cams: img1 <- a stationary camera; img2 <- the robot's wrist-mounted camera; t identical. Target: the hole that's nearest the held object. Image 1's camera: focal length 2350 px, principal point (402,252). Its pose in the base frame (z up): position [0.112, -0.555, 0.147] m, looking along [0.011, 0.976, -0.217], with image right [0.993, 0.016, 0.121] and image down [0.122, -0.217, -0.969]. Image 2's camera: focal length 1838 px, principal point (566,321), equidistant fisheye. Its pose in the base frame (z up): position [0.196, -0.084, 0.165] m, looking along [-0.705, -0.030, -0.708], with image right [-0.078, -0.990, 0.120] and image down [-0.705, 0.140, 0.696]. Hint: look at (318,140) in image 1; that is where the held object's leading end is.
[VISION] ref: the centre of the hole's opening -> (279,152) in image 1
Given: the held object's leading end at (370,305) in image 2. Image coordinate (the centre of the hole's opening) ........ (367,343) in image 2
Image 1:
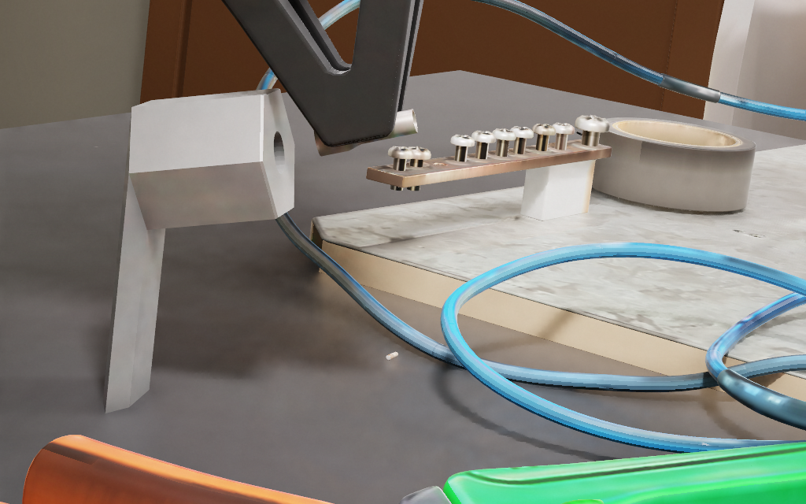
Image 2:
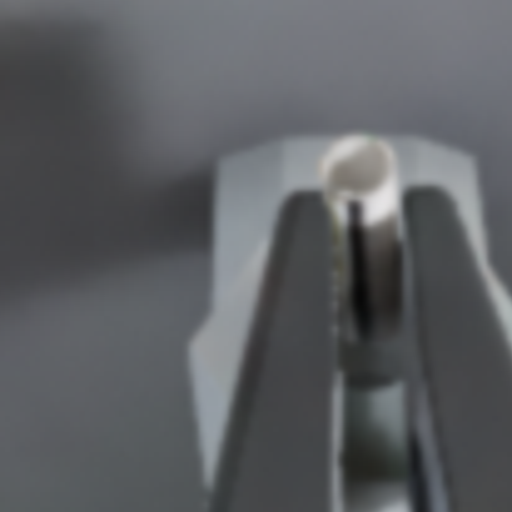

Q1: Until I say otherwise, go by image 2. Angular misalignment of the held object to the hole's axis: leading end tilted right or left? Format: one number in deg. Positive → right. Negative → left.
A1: 3
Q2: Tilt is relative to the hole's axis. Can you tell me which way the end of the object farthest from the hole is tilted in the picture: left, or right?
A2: Left
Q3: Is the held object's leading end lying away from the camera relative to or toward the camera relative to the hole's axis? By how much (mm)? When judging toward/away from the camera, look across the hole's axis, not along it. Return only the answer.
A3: toward, 2 mm
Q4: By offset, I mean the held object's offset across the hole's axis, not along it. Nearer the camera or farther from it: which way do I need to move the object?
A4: Farther from it.
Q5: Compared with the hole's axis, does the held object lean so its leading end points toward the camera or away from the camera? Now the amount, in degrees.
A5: away, 6 degrees
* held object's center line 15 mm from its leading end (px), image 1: (388,126)
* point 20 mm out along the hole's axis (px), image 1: (372,144)
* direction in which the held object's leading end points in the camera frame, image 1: [-0.97, 0.18, 0.15]
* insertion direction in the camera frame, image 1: [-0.98, 0.08, 0.19]
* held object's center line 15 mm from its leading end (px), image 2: (361,208)
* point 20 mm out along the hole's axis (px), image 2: (371,198)
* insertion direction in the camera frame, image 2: [-0.11, 0.53, 0.84]
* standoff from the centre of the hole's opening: 9 mm
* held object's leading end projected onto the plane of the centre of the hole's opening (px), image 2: (368,362)
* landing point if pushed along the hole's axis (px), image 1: (278,143)
